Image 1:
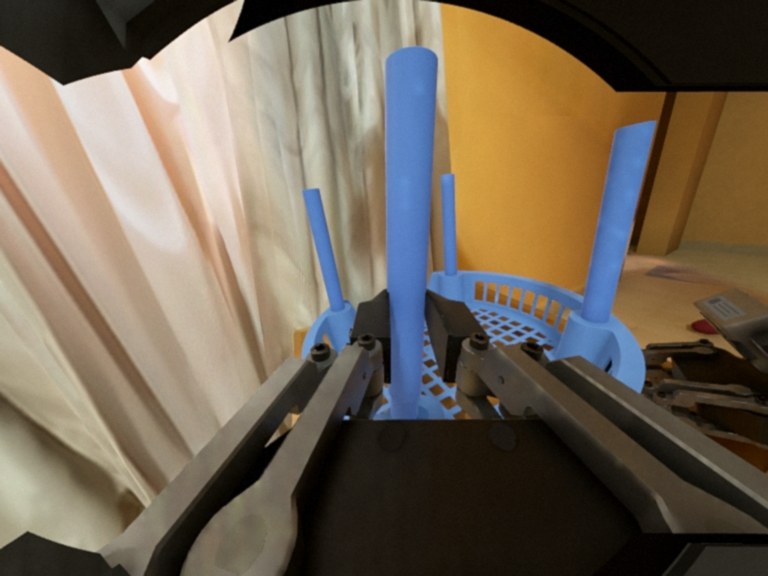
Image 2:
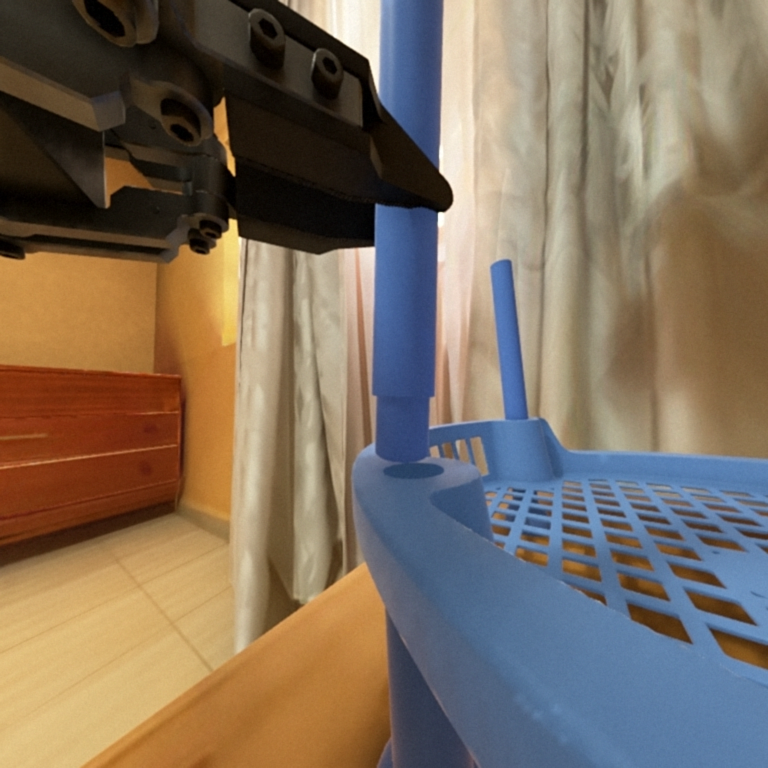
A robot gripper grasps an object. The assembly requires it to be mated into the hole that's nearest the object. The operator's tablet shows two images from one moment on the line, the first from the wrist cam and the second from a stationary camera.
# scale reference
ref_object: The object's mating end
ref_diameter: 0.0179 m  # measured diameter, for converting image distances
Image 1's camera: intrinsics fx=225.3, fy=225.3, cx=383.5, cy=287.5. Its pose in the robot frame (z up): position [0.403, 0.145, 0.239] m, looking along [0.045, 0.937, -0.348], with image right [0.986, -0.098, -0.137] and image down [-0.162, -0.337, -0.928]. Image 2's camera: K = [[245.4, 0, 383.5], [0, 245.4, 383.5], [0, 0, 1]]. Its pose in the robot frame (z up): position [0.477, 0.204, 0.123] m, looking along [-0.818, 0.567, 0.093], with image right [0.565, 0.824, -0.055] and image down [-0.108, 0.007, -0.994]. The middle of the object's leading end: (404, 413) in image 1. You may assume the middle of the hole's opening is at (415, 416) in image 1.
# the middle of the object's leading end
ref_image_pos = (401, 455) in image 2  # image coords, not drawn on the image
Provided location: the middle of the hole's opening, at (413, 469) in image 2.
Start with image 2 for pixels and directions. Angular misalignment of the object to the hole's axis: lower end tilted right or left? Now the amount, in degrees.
Left, 4.8°
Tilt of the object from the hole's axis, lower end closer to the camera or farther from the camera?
Farther
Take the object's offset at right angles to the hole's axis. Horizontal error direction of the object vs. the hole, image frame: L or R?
L
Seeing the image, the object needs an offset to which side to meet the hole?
The right
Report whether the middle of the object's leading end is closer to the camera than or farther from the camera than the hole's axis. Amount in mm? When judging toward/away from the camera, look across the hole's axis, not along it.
Farther, 6.4 mm
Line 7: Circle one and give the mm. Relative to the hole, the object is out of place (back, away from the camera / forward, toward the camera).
Back, away from the camera, 6.4 mm
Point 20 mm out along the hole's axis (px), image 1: (412, 394)
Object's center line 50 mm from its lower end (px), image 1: (405, 349)
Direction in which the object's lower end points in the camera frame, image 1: [0.01, 0.94, 0.33]
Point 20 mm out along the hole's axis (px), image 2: (409, 405)
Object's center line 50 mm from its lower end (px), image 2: (404, 306)
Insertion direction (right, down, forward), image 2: [0.06, 0.99, -0.09]
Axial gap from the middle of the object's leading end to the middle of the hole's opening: 3.4 mm
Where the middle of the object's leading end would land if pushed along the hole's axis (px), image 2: (402, 465)
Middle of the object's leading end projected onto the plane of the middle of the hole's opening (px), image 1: (404, 417)
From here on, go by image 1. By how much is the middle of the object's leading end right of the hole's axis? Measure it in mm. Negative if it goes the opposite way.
-7.2
